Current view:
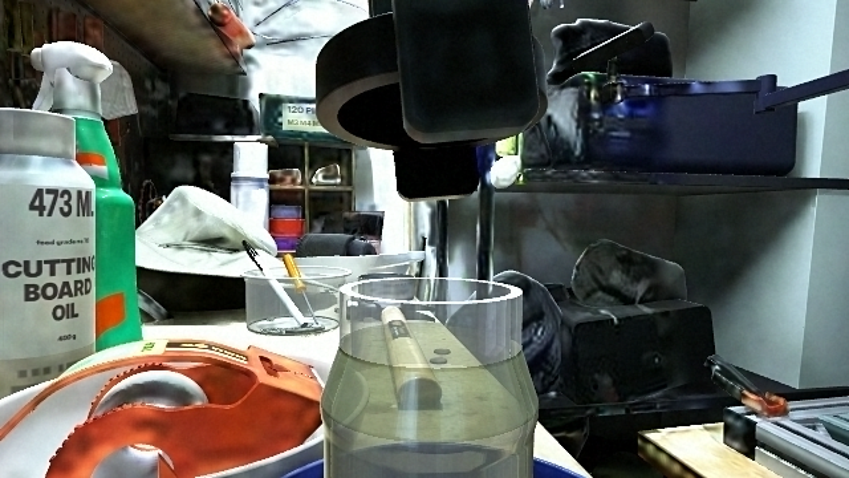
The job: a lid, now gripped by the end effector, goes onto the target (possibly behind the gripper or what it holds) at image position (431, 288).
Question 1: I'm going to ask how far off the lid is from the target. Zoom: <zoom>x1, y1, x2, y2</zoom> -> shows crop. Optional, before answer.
<zoom>200, 30, 570, 400</zoom>
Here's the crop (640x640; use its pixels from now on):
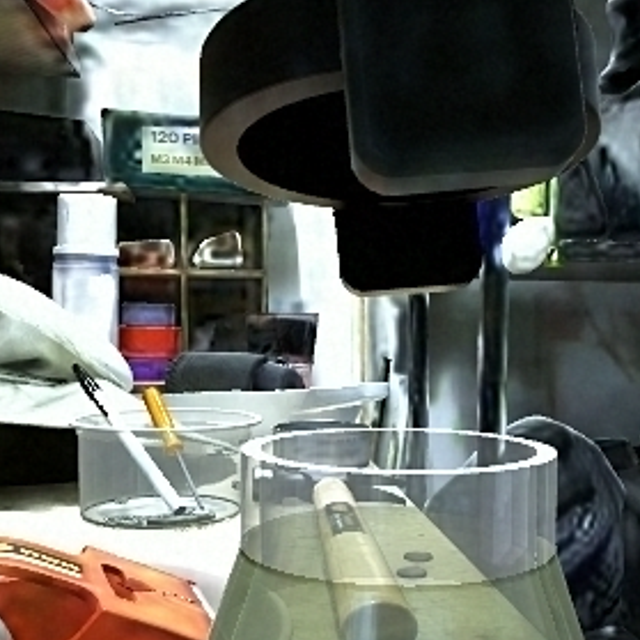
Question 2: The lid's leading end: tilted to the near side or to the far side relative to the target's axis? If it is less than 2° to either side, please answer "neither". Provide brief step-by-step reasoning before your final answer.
Leading end at (399, 154)
10 mm back along its center line: (397, 78)
If it were straight, that would be at (401, 74)
The difference has a component of 3.6 px to the far side
At about 2.25 px/mm, that's 3.6 / 2.25 = 1.6 mm
Its upper end leans asin(1.6 / 10) = 9° that way, so its leading end points to the near side
Answer: Near side
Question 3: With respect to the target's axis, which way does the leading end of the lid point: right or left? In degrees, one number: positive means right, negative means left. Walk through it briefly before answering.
Leading end at (399, 154)
10 mm back along its center line: (397, 78)
If it were straight, that would be at (401, 74)
The difference has a component of 3.8 px left
At about 7.84 px/mm, that's 3.8 / 7.84 = 0.5 mm
Its upper end leans asin(0.5 / 10) = 3° that way, so its leading end points right
Answer: 3
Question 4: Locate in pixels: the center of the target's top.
(398, 446)
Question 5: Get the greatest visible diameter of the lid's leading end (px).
401 px
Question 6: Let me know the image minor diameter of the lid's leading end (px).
146 px
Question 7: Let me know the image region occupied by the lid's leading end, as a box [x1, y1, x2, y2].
[200, 63, 601, 211]
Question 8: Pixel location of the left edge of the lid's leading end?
(204, 161)
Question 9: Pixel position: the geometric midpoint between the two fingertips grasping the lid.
(437, 269)
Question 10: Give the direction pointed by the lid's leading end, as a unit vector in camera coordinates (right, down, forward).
[0.03, 0.99, -0.12]
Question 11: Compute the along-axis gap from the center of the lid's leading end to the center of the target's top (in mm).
37.3 mm
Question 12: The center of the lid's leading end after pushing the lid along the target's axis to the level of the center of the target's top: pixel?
(395, 446)
